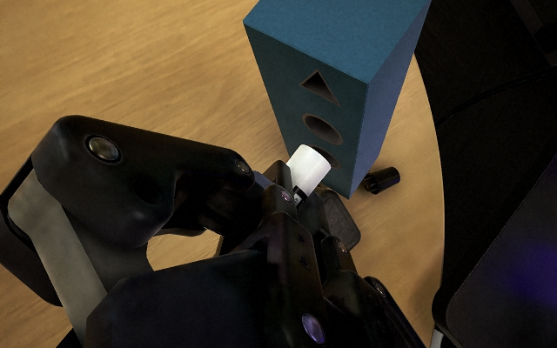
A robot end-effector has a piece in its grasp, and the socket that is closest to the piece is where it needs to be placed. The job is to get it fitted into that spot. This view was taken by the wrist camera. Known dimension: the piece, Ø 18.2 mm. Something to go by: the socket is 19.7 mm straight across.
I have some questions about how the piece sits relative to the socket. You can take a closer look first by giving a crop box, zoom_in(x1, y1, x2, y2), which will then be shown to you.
zoom_in(280, 80, 400, 200)
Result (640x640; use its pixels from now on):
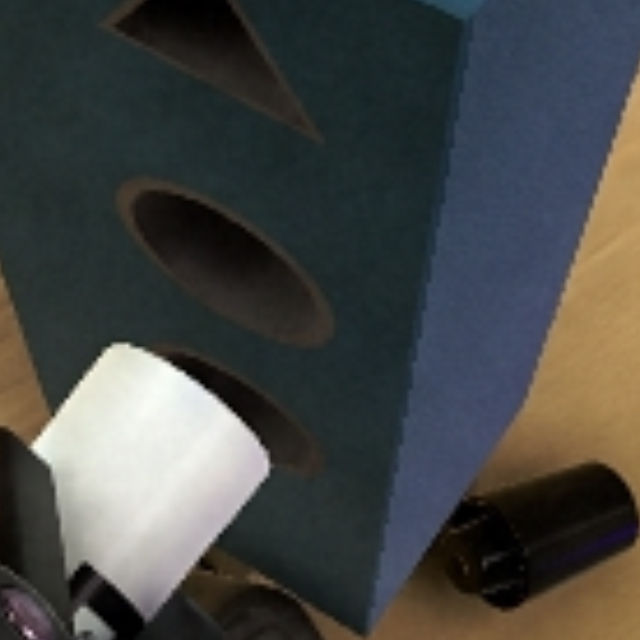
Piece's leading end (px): (190, 407)
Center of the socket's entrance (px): (223, 264)
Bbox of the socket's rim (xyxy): [131, 190, 319, 334]
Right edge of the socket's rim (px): (315, 329)
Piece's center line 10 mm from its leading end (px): (121, 493)
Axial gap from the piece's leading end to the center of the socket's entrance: 11 mm
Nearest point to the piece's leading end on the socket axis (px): (152, 363)
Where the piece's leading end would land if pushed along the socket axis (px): (259, 310)
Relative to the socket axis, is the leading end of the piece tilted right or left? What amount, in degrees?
Right, 3°
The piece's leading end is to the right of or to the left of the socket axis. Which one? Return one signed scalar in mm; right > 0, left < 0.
5
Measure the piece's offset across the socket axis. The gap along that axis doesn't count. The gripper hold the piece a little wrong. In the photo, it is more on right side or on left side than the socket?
Right side
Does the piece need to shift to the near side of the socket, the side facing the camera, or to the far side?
near
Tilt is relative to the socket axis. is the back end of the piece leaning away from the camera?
yes
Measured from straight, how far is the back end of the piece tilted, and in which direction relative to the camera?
2°, away from the camera
